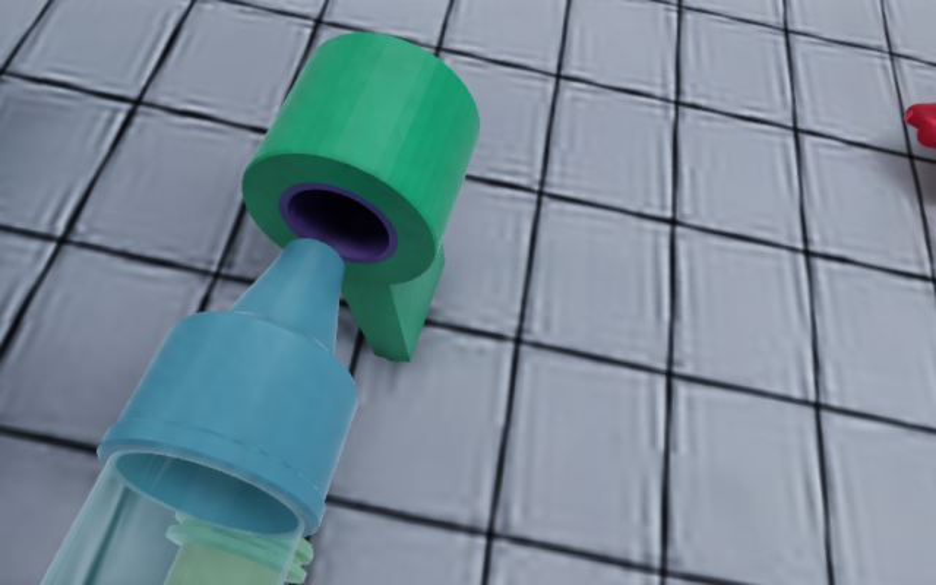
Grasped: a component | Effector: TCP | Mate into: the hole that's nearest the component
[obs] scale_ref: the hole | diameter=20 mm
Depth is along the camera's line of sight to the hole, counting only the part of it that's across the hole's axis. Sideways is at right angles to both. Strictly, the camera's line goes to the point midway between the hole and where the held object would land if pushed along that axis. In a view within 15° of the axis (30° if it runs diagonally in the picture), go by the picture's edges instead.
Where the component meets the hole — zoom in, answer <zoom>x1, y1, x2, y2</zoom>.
<zoom>120, 165, 540, 585</zoom>
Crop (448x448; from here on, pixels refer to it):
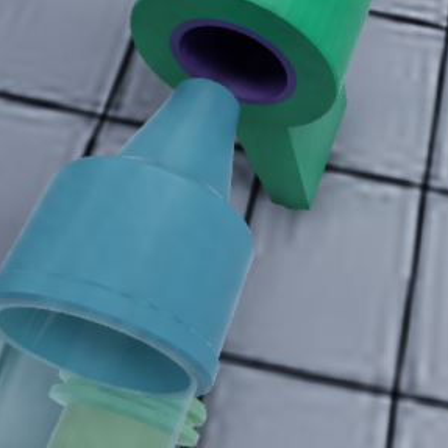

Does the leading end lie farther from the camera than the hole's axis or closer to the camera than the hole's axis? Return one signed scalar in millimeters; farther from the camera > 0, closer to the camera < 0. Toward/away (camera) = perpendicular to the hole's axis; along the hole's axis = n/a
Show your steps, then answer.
Leading end at (210, 96), hole at (233, 64)
Gap along the axis ≈ 5.5 mm
Pushed straight in, it lands at (221, 71)
Its miss has a component of 11.5 px farther from the camera
Scale that way ≈ 2.99 px/mm
Offset = 11.5 / 2.99 = 3.8 mm
So: 3.8

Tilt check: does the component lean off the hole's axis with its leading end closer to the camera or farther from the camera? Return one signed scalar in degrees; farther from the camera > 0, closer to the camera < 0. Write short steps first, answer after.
If it were straight, the component would be seen about 60° from end-on
It's seen about 57° from end-on
Its tail end leans 60 - 57 = 3° closer to the camera, so its leading end points farther from the camera
So: 3
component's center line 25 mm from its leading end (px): (155, 216)
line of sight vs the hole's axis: 58°
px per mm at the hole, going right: 5.8
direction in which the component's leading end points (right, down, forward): [0.23, -0.79, 0.57]
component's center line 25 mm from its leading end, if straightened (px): (153, 219)
